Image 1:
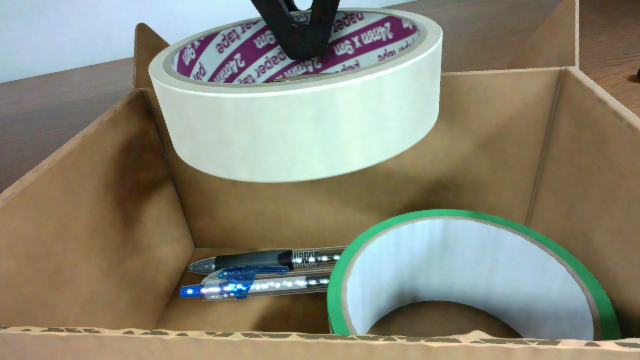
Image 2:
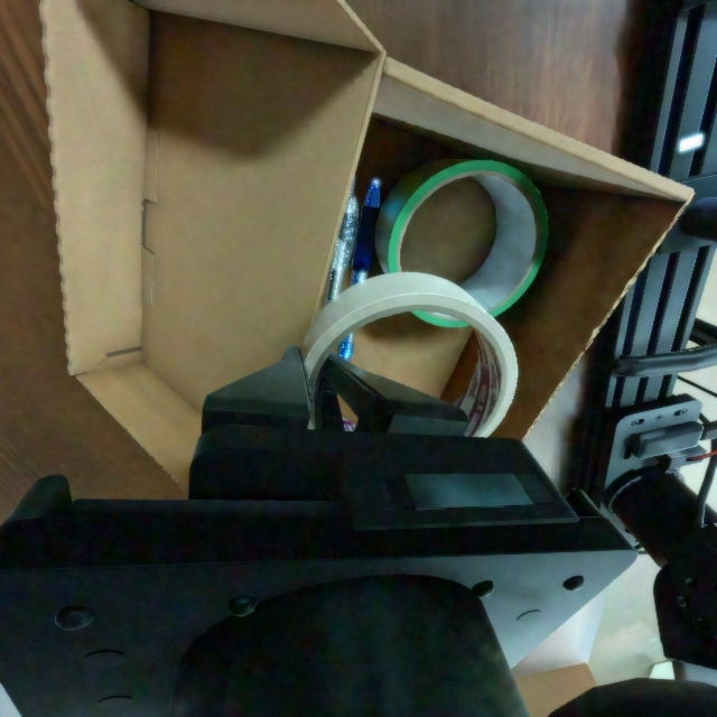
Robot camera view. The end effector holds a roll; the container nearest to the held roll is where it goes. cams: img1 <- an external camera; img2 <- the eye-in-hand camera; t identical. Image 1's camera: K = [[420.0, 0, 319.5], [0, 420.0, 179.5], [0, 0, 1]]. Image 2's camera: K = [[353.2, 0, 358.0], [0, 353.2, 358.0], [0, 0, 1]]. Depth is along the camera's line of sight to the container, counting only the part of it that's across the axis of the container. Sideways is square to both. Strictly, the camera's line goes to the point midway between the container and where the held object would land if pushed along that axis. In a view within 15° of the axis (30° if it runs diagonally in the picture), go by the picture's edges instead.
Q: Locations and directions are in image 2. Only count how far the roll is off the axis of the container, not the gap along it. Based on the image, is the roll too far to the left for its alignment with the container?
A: Yes
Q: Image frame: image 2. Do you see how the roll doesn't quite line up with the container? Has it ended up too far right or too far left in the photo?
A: It's ended up too far left.
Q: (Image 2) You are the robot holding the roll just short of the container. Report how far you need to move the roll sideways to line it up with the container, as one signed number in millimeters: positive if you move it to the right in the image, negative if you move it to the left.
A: +23.0 mm
